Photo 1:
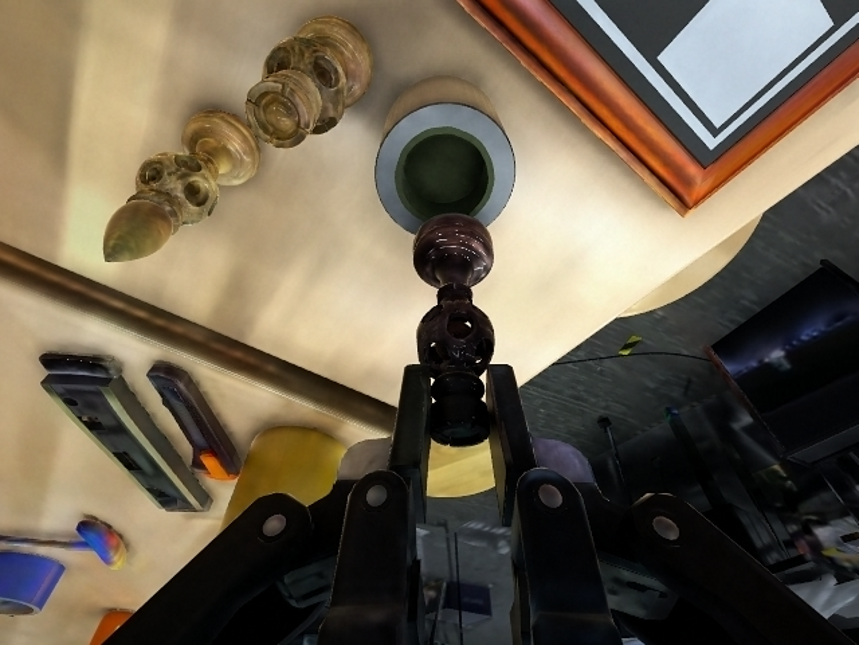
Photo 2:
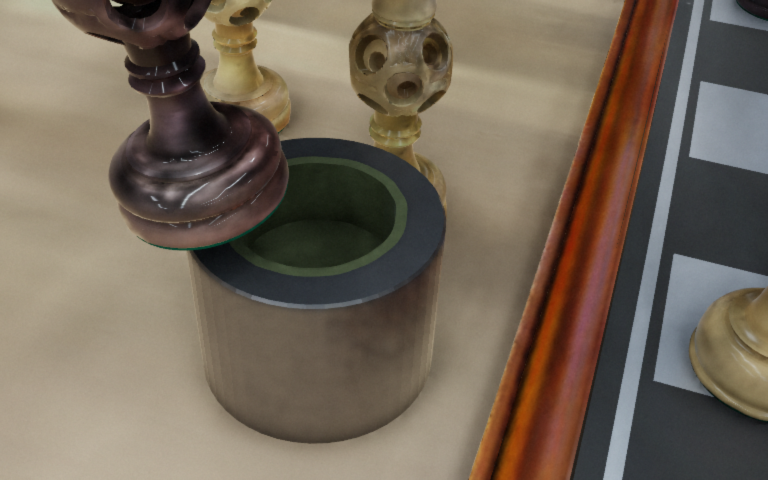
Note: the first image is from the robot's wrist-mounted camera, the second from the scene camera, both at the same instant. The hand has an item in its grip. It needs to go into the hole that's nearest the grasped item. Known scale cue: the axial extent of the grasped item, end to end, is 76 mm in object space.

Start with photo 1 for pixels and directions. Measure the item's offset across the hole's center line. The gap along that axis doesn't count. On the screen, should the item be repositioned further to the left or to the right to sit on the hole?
It should be repositioned further to the left.
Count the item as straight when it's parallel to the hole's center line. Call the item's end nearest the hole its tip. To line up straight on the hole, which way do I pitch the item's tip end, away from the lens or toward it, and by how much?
Away from the lens, 8°
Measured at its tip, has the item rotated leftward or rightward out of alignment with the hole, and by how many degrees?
Rightward, 2°
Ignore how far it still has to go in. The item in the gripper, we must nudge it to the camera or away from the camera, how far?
To the camera, 20.9 mm.
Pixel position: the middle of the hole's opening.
(445, 180)
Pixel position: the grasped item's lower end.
(452, 245)
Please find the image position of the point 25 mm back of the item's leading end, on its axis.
(454, 292)
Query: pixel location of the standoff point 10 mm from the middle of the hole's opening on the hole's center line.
(445, 192)
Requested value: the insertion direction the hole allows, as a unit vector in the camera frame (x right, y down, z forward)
[0.00, -0.67, 0.74]
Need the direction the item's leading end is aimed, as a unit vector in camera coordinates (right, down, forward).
[0.01, -0.78, 0.63]
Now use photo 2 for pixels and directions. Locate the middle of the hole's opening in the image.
(315, 212)
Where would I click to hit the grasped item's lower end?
(207, 194)
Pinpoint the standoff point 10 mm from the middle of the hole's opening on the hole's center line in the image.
(315, 172)
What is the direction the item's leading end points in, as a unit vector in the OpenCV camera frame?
[0.11, 0.72, 0.68]
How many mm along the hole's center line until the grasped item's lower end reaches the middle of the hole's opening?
11.1 mm
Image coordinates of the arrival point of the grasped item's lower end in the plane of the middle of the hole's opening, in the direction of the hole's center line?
(213, 239)
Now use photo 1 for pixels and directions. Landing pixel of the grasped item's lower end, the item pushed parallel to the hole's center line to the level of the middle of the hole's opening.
(451, 230)
